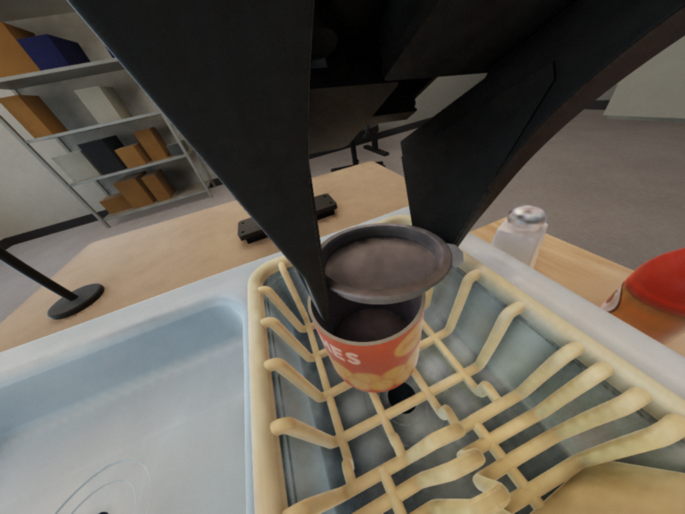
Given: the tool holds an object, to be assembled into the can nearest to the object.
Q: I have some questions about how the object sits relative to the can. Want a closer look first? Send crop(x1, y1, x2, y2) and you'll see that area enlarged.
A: crop(210, 150, 490, 430)
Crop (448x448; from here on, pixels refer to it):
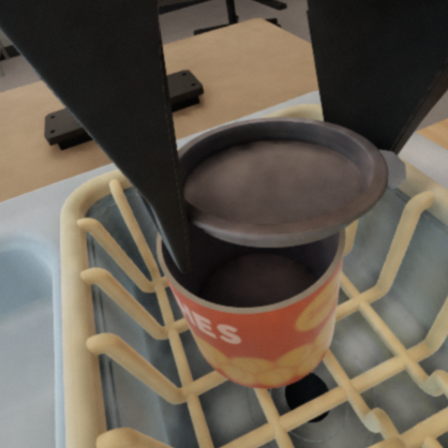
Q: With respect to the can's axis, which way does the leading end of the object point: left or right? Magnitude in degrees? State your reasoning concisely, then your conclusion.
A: Leading end at (269, 183)
10 mm back along its center line: (268, 156)
If it were straight, that would be at (267, 159)
The difference has a component of 1.4 px right
At about 3.33 px/mm, that's 1.4 / 3.33 = 0.4 mm
Its rear end leans asin(0.4 / 10) = 2° that way, so its leading end points left
Answer: 2° left
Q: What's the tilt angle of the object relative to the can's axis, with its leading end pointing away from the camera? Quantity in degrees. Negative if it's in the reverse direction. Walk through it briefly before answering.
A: If it were straight, the object would be seen about 48° from end-on
It's seen about 55° from end-on
Its rear end leans 55 - 48 = 7° farther from the camera, so its leading end points closer to the camera
Answer: -7
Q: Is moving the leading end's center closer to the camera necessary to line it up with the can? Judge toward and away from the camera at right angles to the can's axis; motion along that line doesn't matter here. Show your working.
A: Leading end at (269, 183), can at (246, 226)
Gap along the axis ≈ 13.3 mm
Pushed straight in, it lands at (272, 212)
Its miss has a component of 11.8 px farther from the camera
Scale that way ≈ 2.2 px/mm
Offset = 11.8 / 2.2 = 5.4 mm
Answer: Yes
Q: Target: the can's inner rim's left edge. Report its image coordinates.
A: (161, 236)
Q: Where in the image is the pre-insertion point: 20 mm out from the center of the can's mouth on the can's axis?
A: (239, 182)
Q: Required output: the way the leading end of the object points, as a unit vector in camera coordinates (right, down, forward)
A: [0.13, 0.84, 0.53]
